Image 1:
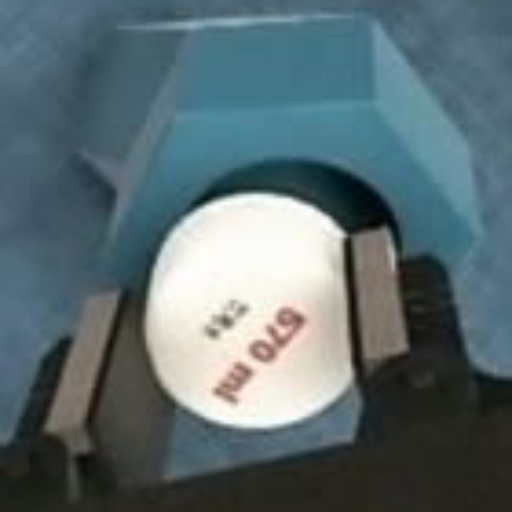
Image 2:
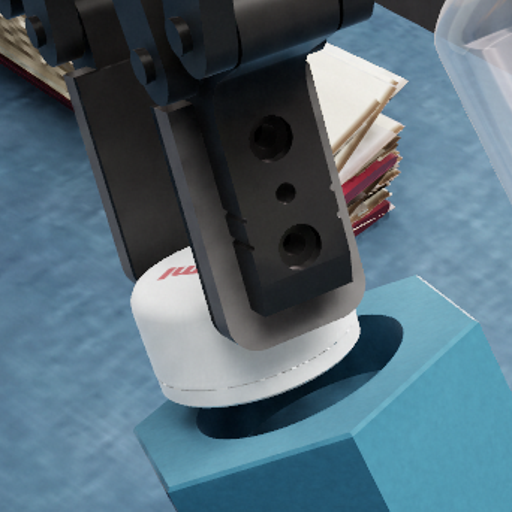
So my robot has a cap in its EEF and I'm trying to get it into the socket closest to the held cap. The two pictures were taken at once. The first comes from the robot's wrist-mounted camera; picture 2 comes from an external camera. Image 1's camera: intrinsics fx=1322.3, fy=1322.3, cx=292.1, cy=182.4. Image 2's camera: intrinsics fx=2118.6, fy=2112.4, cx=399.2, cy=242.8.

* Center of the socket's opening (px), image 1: (290, 251)
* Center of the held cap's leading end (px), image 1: (258, 283)
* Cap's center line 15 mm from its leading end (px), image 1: (255, 336)
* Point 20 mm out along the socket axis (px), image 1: (287, 335)
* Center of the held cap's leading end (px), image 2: (261, 361)
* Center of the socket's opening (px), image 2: (298, 375)
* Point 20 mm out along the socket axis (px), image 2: (242, 263)
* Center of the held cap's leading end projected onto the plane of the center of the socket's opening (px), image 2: (269, 377)
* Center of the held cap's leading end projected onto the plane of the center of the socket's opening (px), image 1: (259, 271)

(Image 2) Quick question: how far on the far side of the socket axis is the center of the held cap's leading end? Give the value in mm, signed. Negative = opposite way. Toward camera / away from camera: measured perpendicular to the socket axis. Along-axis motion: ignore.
5

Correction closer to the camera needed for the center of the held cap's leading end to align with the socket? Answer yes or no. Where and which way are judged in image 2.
Yes

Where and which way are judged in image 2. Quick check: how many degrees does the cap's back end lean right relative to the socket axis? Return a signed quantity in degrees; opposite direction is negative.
8

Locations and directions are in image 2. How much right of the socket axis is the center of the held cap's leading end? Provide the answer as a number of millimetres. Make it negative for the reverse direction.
-4

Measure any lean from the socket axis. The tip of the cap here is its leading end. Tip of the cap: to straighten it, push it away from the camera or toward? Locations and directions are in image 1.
Toward

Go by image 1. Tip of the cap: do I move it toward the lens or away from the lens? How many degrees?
Toward the lens, 8°
